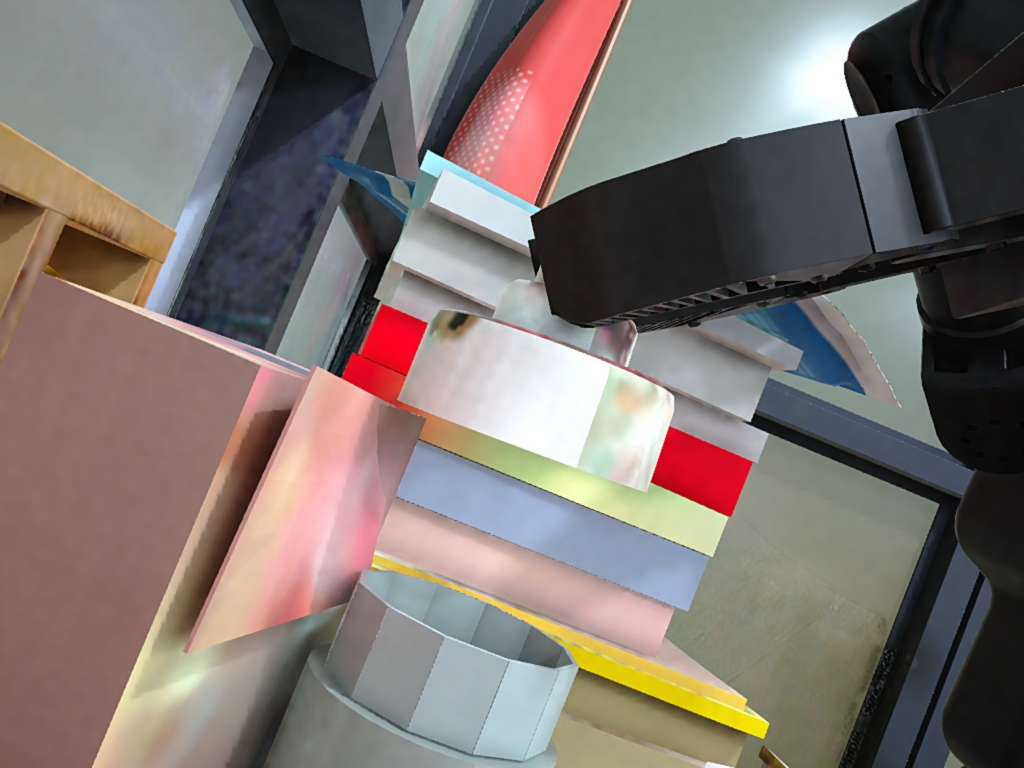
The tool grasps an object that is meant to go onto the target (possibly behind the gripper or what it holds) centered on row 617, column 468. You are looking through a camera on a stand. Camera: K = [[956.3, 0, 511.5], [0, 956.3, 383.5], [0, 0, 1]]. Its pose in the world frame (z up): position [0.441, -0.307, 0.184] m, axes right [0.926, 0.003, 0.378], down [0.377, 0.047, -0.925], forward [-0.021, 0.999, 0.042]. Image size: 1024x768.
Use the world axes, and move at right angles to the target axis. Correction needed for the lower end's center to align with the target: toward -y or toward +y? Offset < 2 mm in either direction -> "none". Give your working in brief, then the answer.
Move to the right ≈ 3.6 mm, along [1.00, -0.02, 0.00]
Move further from the camera ≈ 0.5 mm, along [0.02, 1.00, 0.00]
y: 3.6 × -0.02 + 0.5 × 1.0 = 0.4 mm
=> none
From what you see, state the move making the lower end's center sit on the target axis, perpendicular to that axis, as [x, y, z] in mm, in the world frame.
[3.6, 0.5, 0.0]
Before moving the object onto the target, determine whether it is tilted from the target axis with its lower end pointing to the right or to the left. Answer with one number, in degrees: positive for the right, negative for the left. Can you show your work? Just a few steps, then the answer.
Lower end at [521, 445]
30 mm back along its center line: [566, 325]
If it were straight, that would be at [569, 326]
The difference has a component of 4.2 px to the left
At about 4.27 px/mm, that's 4.2 / 4.27 = 1.0 mm
Its upper end leans asin(1.0 / 30) = 2° that way, so its lower end points to the right
=> 2
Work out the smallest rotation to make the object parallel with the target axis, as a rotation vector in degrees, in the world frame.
[0, 2, 0]
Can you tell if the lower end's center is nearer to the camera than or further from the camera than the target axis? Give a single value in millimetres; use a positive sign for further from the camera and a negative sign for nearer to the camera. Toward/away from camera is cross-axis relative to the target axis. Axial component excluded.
-0.5
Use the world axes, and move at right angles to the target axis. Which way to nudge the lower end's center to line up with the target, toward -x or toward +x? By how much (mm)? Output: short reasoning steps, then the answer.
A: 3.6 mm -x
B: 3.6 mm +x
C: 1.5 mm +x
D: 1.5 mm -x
Move to the right ≈ 3.6 mm, along [1.00, -0.02, 0.00]
Move further from the camera ≈ 0.5 mm, along [0.02, 1.00, 0.00]
x: 3.6 × 1.0 + 0.5 × 0.02 = 3.6 mm
=> B
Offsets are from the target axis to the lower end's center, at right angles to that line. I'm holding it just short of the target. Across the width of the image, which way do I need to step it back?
To the right.
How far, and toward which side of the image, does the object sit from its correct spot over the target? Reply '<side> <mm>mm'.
left 3.6mm
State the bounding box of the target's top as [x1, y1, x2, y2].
[359, 569, 577, 671]
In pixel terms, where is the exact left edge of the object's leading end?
[398, 399]
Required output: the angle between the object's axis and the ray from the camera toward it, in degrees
89
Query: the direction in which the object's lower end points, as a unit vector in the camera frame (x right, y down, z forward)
[-0.35, 0.94, -0.04]
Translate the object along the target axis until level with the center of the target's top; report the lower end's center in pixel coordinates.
[454, 611]
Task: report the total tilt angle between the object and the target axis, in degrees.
2
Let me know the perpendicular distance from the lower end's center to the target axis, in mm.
3.6
